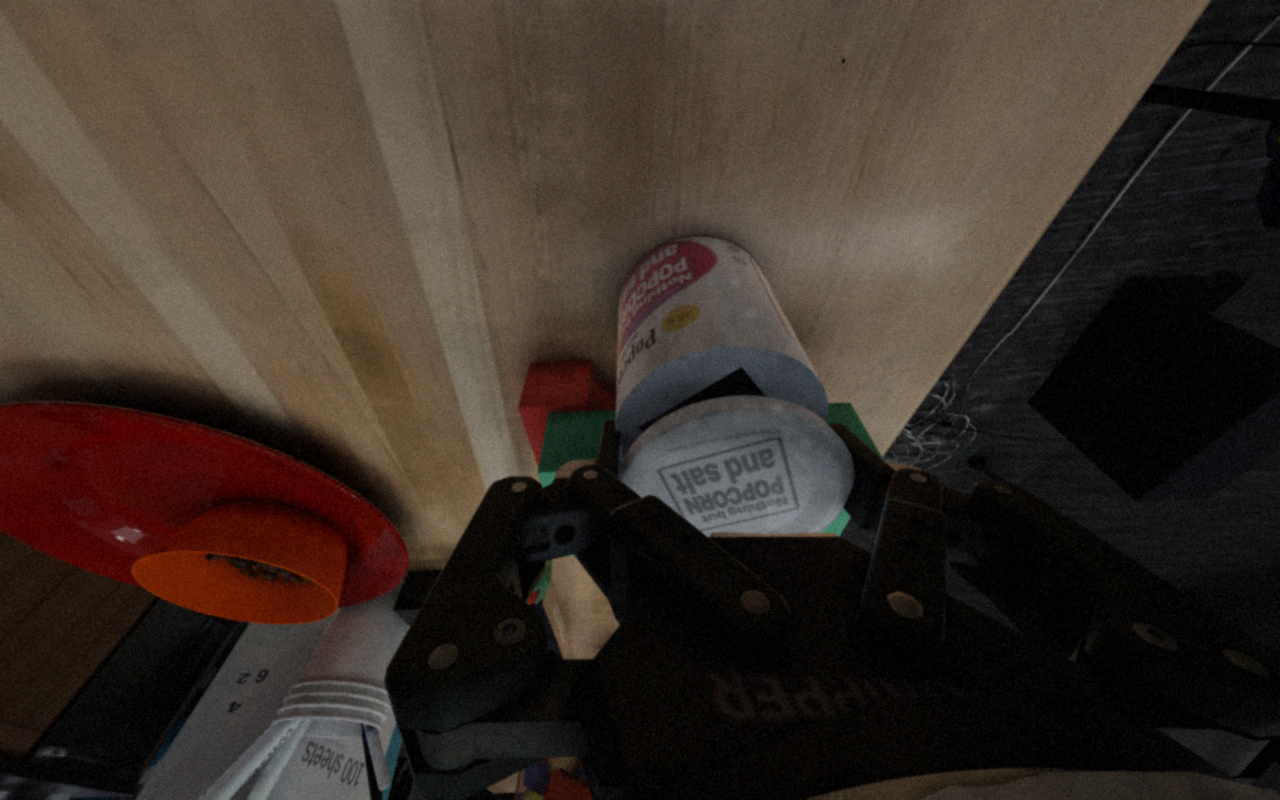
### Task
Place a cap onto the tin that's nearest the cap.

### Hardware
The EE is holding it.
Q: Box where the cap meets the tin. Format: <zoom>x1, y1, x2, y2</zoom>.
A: <zoom>560, 290, 910, 640</zoom>
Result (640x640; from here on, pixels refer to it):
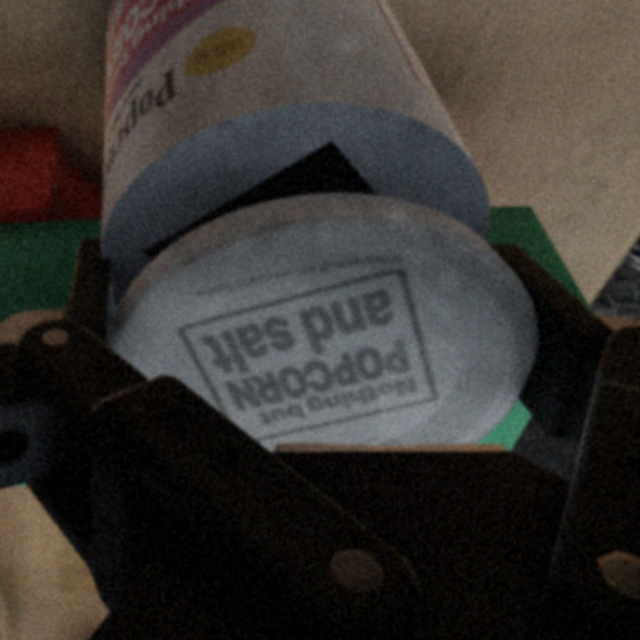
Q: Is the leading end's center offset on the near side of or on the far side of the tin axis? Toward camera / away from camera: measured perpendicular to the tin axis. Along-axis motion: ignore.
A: Far side
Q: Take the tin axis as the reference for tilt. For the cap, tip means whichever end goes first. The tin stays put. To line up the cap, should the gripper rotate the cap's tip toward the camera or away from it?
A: Rotate the tip 6° toward the camera.
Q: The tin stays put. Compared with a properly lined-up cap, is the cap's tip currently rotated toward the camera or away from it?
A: The tip is rotated 6° away from the camera.
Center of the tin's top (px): x=292, y=260
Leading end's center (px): x=309, y=353
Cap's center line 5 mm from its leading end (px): x=313, y=374
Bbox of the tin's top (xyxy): [101, 102, 491, 372]
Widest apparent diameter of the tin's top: 394 px
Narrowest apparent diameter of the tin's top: 264 px
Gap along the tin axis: 0.0129 m
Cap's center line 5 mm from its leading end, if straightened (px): x=314, y=375
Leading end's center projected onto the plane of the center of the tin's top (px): x=297, y=302
